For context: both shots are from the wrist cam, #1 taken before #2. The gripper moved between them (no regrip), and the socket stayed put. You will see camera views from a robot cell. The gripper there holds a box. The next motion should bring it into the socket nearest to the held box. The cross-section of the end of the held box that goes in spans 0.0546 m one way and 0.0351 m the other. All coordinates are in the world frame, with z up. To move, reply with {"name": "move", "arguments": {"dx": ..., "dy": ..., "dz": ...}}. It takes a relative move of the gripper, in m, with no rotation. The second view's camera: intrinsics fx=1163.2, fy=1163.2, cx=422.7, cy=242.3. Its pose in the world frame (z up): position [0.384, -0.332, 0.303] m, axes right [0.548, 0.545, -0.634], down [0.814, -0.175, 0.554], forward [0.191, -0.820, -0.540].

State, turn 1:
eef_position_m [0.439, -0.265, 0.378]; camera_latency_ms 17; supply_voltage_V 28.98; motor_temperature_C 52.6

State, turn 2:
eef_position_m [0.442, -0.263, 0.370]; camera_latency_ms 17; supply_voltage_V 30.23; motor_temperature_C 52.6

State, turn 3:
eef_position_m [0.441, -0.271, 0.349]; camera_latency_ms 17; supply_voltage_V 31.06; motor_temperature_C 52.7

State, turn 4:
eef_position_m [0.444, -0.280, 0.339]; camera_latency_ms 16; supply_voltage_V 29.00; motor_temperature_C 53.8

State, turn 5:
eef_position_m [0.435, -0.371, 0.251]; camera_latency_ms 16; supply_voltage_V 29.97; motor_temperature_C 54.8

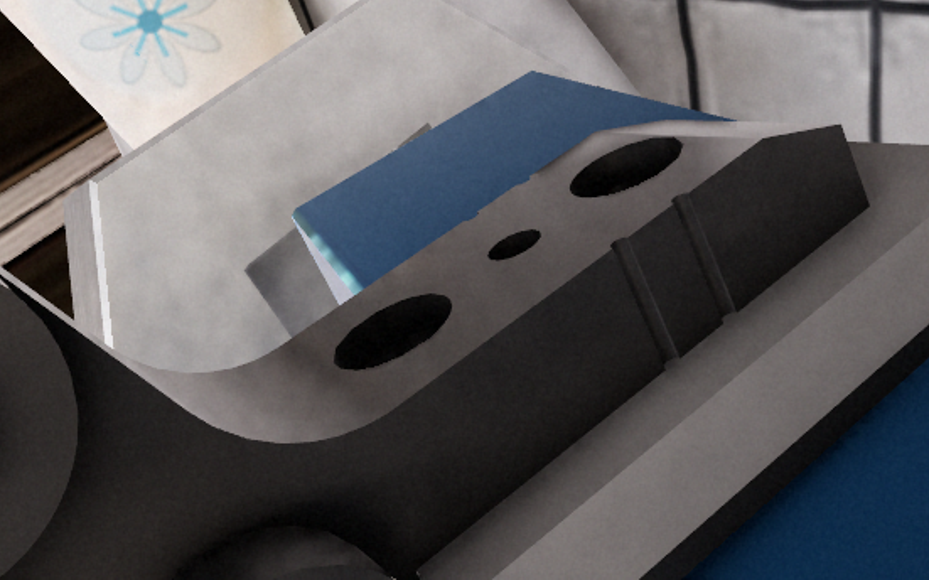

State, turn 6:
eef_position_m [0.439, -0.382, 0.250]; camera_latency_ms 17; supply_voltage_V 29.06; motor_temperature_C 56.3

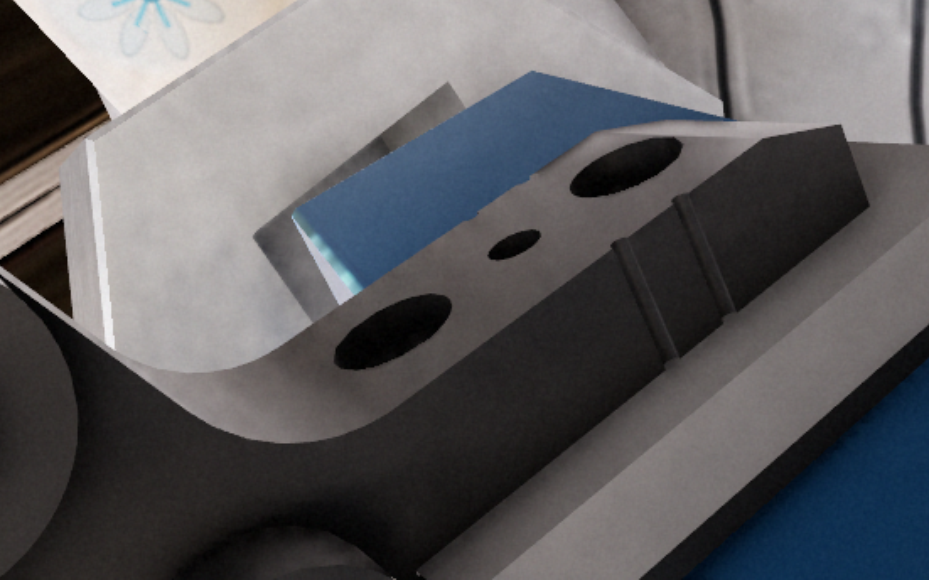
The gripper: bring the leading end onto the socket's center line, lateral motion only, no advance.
{"name": "move", "arguments": {"dx": 0.000, "dy": 0.000, "dz": 0.000}}
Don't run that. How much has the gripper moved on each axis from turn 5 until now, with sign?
[0.004, -0.011, -0.001]
